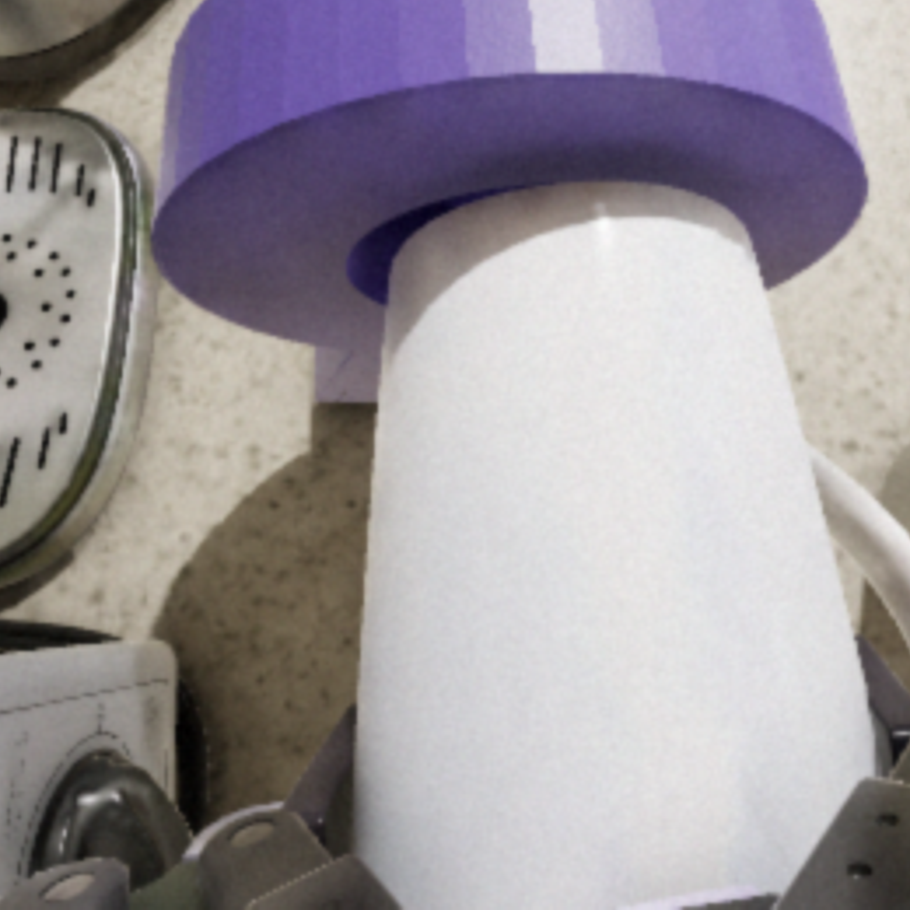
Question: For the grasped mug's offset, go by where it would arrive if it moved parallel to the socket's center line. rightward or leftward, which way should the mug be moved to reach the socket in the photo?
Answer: leftward

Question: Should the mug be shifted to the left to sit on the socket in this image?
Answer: Yes

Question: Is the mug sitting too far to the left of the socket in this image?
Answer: No

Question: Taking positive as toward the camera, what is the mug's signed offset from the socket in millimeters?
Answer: +16 mm

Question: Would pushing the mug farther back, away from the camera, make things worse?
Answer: No
